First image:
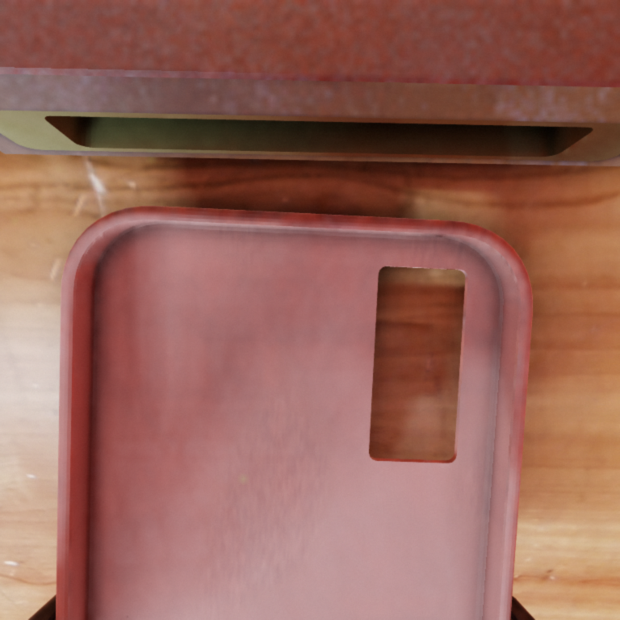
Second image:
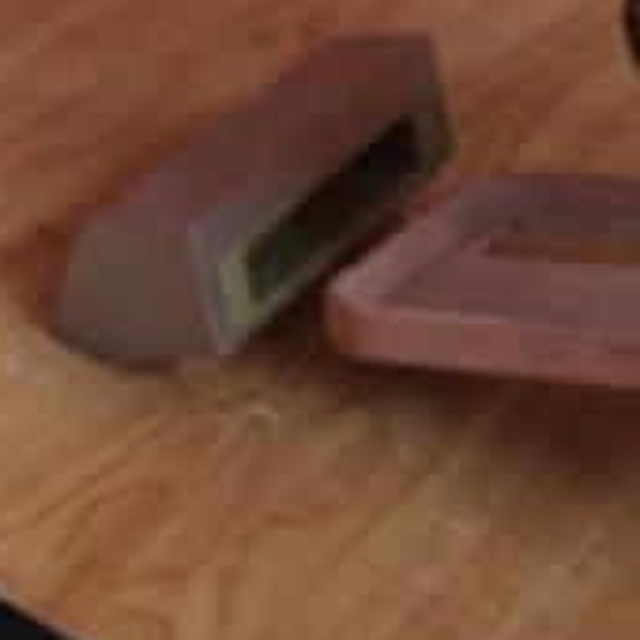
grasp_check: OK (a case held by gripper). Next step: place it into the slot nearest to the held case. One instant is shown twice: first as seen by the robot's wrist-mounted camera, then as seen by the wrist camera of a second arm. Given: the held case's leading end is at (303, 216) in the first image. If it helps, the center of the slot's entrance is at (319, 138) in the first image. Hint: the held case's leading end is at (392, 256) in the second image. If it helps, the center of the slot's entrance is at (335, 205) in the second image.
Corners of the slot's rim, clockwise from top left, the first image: (39, 115), (598, 127), (554, 157), (80, 147)
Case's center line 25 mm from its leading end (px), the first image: (297, 365)
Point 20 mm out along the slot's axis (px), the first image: (316, 274)
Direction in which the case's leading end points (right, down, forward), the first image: [0.05, -1.00, -0.06]
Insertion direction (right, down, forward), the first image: [0.02, -1.00, 0.03]
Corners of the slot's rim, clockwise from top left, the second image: (240, 250), (410, 110), (422, 164), (254, 308)
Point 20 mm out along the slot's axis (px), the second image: (447, 203)
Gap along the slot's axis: 9.3 mm
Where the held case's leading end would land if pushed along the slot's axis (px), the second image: (341, 257)
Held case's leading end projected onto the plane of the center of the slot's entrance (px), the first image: (304, 160)
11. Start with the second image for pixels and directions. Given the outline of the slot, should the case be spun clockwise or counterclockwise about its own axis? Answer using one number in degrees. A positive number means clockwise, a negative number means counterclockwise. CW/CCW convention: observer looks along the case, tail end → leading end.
-1
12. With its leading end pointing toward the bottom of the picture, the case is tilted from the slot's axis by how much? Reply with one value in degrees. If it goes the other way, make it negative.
-5
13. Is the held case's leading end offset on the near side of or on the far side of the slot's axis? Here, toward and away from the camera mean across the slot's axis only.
Far side
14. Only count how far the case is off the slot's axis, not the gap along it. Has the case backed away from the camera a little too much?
Yes
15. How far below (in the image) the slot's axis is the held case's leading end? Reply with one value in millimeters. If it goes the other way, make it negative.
9.7
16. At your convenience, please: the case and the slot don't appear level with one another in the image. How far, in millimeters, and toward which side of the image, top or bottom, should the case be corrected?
Toward the top, 9.7 mm
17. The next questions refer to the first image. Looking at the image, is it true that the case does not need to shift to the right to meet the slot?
No
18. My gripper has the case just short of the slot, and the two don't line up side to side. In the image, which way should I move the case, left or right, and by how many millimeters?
Right, 2.2 mm
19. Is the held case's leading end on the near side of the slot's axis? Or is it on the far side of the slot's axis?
Far side
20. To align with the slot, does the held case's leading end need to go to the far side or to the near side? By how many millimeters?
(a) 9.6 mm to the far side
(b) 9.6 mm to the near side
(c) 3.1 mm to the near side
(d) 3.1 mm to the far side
b
